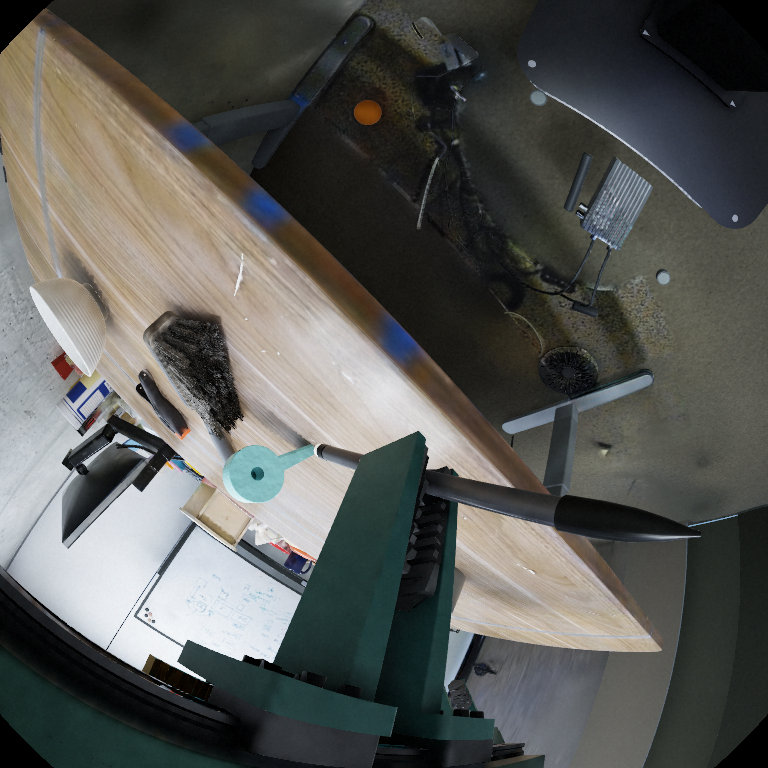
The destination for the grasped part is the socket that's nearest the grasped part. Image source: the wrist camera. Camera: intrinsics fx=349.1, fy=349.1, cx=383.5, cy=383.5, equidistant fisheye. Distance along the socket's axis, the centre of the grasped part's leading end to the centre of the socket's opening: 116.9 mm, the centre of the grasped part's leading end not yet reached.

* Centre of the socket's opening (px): [257, 473]
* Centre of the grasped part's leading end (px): [318, 449]
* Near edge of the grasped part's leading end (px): [313, 451]
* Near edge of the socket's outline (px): [251, 475]
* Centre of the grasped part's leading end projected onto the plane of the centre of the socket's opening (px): [254, 471]
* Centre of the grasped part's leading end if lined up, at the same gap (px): [323, 453]
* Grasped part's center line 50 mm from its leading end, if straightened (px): [378, 429]

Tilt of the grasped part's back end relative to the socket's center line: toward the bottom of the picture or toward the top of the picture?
Down

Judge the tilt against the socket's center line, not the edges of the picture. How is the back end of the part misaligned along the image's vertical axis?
Tilted down

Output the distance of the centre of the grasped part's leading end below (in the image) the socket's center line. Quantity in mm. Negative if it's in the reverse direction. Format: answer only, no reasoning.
-2

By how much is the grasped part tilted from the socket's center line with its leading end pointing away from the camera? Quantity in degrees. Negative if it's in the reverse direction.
+5

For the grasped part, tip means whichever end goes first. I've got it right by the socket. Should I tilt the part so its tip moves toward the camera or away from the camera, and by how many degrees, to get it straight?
Tip toward the camera, 5°
